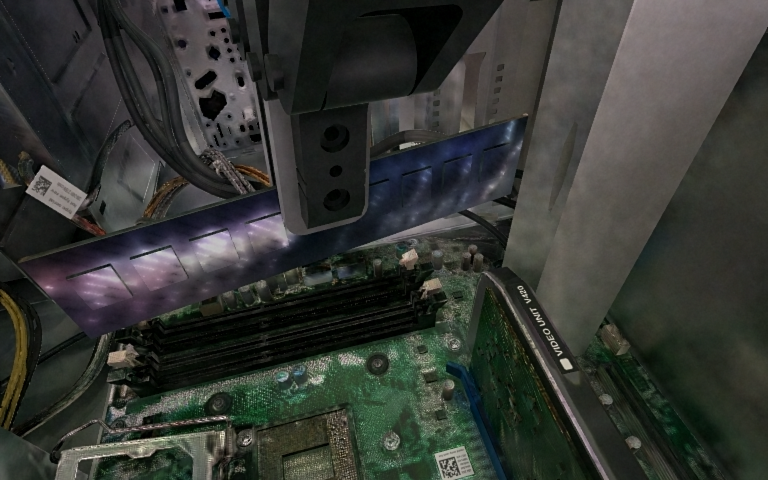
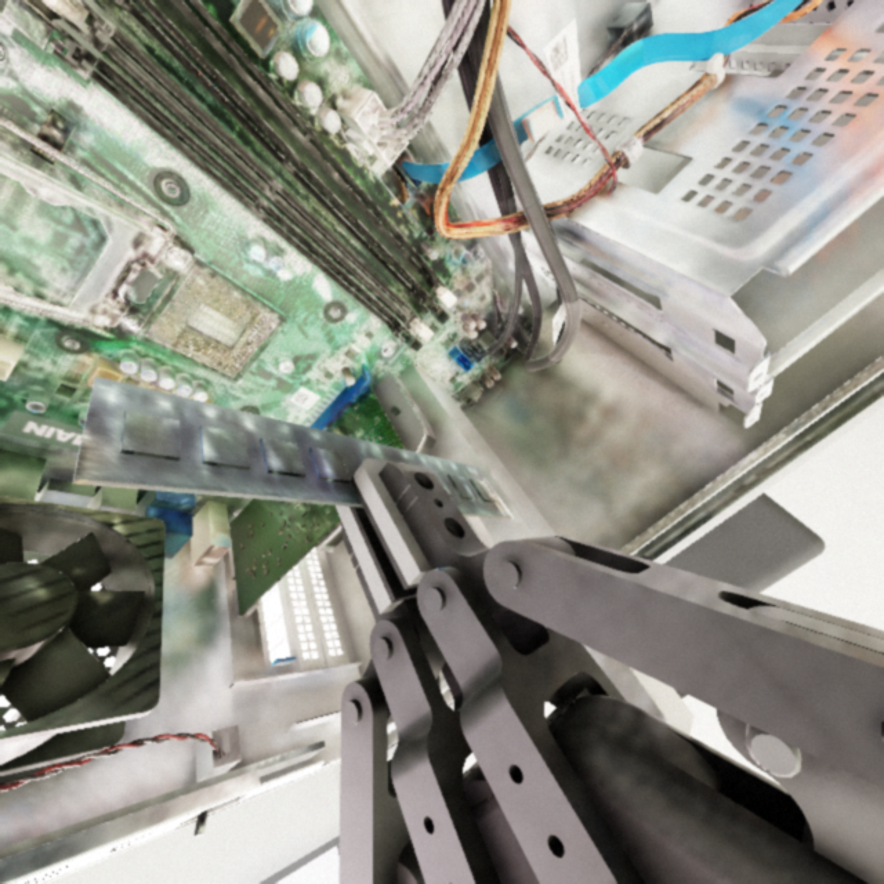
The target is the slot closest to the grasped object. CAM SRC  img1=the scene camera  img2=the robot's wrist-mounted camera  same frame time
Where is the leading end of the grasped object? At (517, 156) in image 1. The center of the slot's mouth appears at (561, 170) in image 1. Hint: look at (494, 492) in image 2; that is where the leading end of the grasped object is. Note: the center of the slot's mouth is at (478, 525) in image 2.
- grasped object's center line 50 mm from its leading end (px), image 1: (376, 201)
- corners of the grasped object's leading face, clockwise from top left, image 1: (526, 113), (528, 115), (510, 193), (508, 191)
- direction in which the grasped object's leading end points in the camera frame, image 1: [0.91, -0.32, 0.27]
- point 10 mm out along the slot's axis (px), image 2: (467, 521)
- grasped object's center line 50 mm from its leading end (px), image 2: (410, 478)
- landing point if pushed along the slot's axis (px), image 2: (499, 494)
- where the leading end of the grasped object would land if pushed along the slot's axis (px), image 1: (532, 153)
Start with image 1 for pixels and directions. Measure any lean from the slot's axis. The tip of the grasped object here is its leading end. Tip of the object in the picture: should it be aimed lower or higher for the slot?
lower
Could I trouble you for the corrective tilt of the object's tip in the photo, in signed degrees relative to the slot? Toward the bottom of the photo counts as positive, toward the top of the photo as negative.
+6°
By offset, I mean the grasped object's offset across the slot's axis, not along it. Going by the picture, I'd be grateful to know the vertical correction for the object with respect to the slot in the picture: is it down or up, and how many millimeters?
Down, 7 mm
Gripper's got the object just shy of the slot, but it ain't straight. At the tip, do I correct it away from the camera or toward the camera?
Toward
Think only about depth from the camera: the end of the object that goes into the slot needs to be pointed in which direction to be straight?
Toward the camera
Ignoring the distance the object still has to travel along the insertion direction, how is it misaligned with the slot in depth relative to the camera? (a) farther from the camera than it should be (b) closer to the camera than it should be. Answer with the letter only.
a
